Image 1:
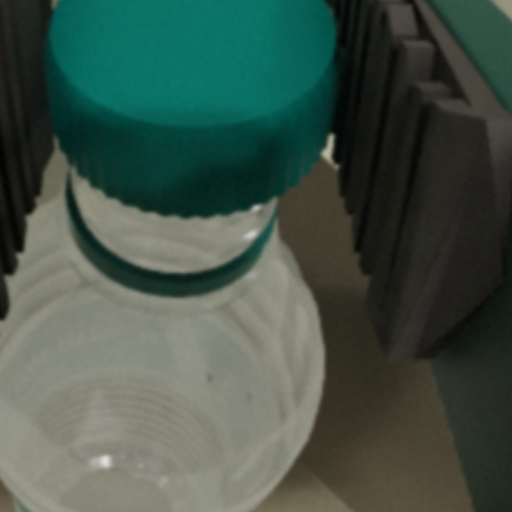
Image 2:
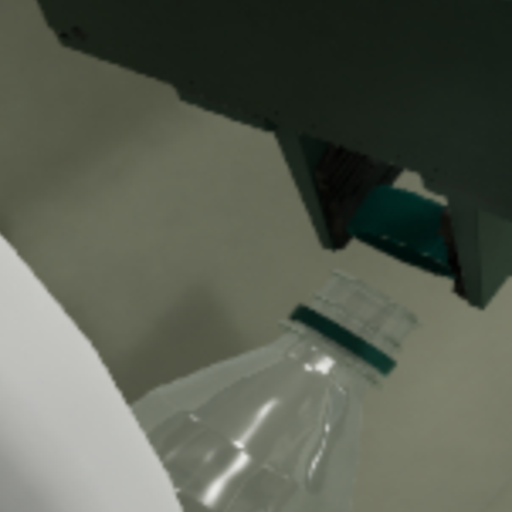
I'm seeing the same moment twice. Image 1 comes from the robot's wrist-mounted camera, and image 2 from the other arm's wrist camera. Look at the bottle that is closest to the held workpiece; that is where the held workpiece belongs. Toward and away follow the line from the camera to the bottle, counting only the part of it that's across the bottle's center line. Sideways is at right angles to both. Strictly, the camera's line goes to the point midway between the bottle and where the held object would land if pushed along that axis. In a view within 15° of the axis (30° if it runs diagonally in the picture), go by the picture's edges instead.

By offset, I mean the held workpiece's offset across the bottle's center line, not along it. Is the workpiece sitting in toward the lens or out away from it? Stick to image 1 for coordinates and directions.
in

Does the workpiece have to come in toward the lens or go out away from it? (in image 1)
out

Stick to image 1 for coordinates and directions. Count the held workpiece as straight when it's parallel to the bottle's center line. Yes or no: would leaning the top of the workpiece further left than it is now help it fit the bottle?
no

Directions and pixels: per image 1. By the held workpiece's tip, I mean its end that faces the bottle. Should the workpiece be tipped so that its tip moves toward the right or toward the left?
Its tip should move toward the left.

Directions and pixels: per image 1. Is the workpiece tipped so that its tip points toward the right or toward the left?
Its tip points toward the right.
